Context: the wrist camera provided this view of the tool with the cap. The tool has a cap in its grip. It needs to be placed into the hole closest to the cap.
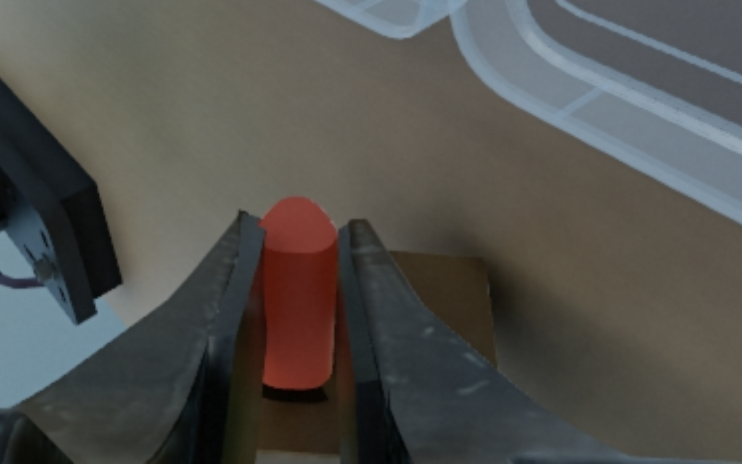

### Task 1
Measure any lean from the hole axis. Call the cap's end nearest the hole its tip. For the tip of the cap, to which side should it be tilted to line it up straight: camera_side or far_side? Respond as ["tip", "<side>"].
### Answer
["tip", "far_side"]
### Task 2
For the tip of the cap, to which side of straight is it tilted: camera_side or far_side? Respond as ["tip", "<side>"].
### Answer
["tip", "camera_side"]
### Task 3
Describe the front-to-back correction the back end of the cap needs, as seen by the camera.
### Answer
Leaning toward the camera
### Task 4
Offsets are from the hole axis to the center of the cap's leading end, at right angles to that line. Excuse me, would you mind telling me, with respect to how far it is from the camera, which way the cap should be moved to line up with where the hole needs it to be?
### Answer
Farther from the camera
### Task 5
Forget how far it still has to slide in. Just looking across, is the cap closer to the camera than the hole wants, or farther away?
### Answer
closer
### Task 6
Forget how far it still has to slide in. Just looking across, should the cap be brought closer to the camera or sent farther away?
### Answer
farther away
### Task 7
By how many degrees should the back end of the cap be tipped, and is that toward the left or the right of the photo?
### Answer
7°, toward the right.
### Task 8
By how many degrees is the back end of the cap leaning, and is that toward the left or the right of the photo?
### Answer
7°, toward the left.
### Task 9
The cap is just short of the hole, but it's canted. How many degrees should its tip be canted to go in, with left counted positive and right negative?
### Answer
+7°
